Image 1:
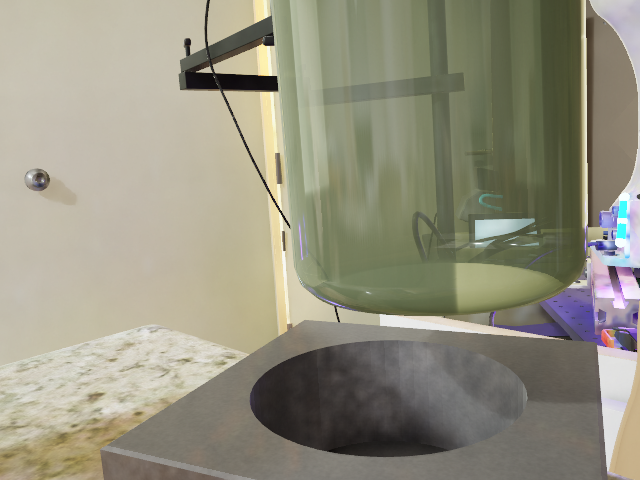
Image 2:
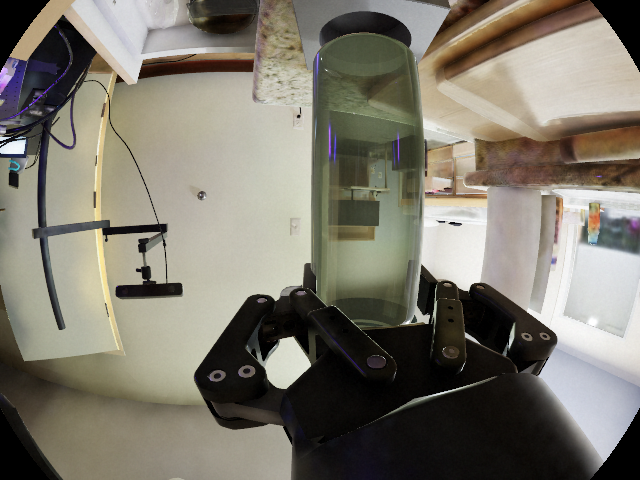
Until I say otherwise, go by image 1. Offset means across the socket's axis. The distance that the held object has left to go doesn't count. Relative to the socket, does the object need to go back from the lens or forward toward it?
Back from the lens, 1.1 mm.
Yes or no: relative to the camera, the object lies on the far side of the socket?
No
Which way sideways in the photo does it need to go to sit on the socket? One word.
left
